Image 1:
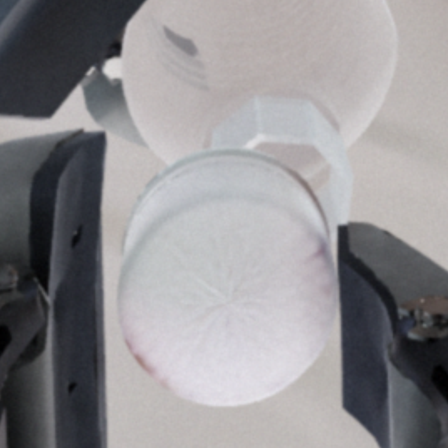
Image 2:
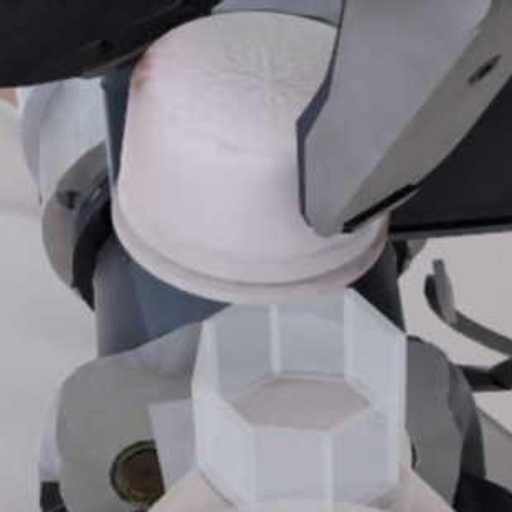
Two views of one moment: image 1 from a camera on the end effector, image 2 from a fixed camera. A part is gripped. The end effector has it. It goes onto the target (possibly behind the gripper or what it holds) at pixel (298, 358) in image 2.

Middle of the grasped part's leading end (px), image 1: [226, 248]
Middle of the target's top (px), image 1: [280, 202]
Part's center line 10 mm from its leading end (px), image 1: [227, 276]
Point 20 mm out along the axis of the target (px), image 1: [288, 267]
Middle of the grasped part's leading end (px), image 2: [250, 215]
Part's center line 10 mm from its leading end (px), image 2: [256, 149]
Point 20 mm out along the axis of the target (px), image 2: [296, 243]
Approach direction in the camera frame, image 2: [0.02, 0.70, 0.72]
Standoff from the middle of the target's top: 1.67 cm
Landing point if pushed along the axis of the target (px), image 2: [253, 311]
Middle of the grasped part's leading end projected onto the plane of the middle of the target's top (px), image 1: [225, 195]

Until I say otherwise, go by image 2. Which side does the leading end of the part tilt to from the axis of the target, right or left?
Left

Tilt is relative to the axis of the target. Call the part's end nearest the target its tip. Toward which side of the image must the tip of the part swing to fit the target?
Right

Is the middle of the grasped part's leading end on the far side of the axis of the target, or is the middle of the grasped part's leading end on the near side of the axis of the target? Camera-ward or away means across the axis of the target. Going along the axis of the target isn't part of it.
Far side

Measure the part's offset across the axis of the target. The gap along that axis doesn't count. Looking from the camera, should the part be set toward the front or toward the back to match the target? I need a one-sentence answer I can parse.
It should be set toward the front.

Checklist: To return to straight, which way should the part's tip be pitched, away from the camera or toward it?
The tip should be pitched 6° away from the camera.

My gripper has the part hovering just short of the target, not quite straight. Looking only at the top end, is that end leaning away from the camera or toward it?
Away from the camera.

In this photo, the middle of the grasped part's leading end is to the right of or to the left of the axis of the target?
Left
